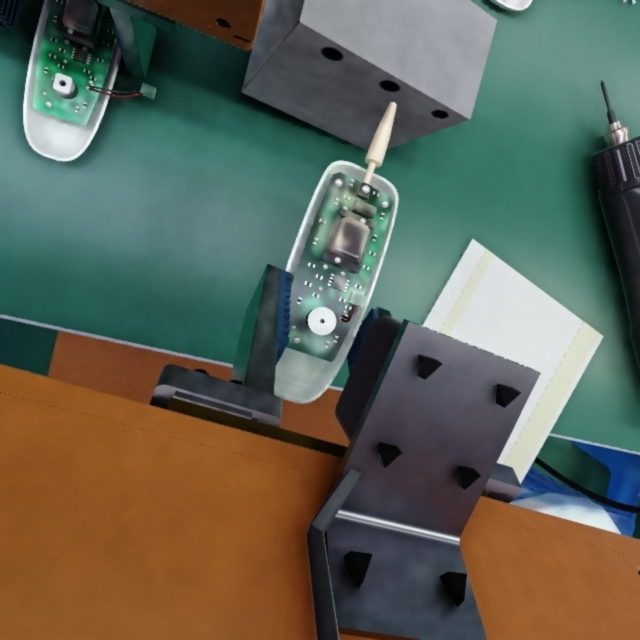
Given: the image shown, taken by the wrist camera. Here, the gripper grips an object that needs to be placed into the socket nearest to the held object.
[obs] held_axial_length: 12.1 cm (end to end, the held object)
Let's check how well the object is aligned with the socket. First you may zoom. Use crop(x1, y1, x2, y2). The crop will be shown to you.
crop(330, 50, 460, 180)
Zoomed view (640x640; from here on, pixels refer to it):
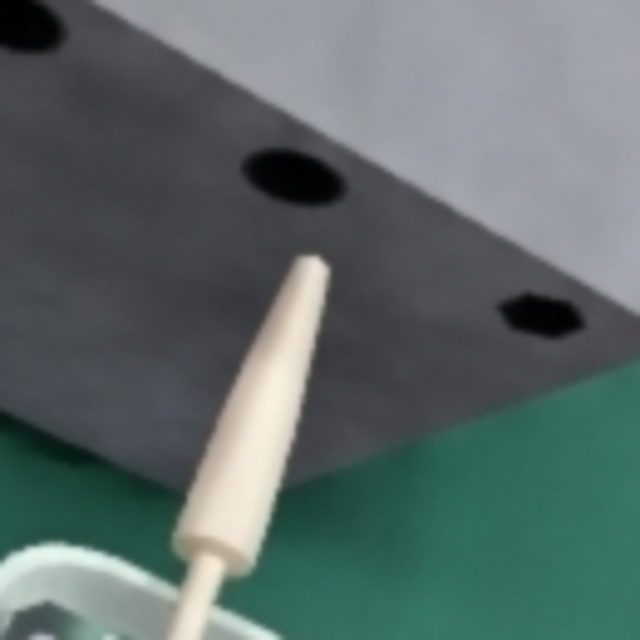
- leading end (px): [312, 266]

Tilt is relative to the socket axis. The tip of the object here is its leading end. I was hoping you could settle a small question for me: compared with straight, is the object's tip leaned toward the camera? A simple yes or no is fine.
No

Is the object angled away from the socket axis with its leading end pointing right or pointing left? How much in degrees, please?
right, 4.3°
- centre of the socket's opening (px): [294, 178]
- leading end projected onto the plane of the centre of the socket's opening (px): [342, 151]
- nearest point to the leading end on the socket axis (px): [265, 288]

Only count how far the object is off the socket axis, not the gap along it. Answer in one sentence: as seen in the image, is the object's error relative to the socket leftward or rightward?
Its error is rightward.

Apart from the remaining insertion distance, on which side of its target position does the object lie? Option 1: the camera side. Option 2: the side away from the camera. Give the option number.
1

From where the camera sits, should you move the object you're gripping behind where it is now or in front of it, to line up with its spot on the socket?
Behind
